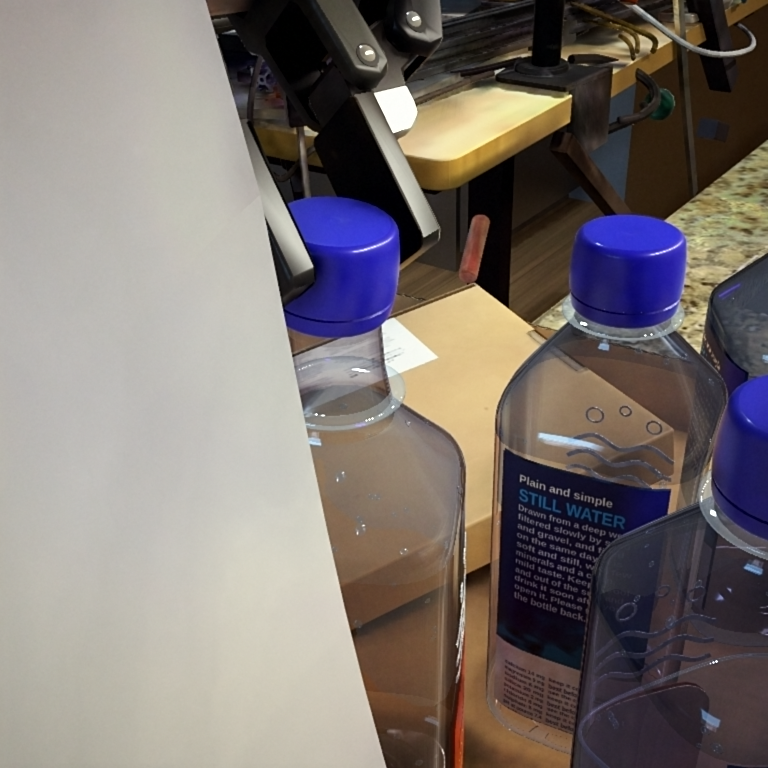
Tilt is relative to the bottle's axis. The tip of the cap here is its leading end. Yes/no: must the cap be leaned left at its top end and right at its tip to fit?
yes

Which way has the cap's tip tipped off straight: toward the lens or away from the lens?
Away from the lens, by 4°.

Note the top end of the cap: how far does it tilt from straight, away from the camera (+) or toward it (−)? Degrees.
-4°
